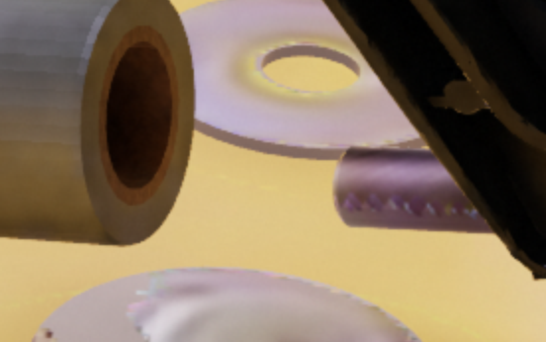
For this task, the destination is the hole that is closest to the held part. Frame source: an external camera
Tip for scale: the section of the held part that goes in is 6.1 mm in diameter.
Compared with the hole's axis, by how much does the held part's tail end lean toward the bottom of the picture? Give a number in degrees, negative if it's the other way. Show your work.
Leading end at (345, 185)
10 mm back along its center line: (469, 191)
If it were straight, that would be at (468, 194)
The difference has a component of 2.5 px toward the top of the picture
At about 13.4 px/mm, that's 2.5 / 13.4 = 0.2 mm
Its tail end leans asin(0.2 / 10) = 1° that way, so its leading end points toward the bottom of the picture
Answer: -1

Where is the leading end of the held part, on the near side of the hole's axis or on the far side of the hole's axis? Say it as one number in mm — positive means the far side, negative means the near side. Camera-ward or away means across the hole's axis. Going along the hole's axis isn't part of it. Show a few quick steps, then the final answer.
Leading end at (345, 185), hole at (139, 115)
Gap along the axis ≈ 12.3 mm
Pushed straight in, it lands at (196, 175)
Its miss has a component of 61.2 px to the far side
Scale that way ≈ 5.77 px/mm
Offset = 61.2 / 5.77 = 10.6 mm
Answer: +10.6

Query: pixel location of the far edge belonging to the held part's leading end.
(360, 186)

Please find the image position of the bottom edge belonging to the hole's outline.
(134, 190)

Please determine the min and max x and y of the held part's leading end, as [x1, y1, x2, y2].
[329, 145, 360, 226]

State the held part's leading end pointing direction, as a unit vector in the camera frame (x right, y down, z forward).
[-0.95, -0.03, 0.31]

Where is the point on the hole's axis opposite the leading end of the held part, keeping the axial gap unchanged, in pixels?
(292, 124)
